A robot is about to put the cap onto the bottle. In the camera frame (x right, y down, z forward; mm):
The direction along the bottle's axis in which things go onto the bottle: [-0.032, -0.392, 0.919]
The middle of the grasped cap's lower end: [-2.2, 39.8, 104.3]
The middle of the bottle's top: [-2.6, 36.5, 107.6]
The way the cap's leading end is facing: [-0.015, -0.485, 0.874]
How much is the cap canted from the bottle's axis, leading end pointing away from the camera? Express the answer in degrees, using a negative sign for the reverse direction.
-6
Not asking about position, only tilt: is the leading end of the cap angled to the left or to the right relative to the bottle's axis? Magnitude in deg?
right, 1°
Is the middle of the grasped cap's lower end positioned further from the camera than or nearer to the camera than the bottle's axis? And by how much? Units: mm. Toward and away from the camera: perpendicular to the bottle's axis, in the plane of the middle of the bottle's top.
further, 2 mm
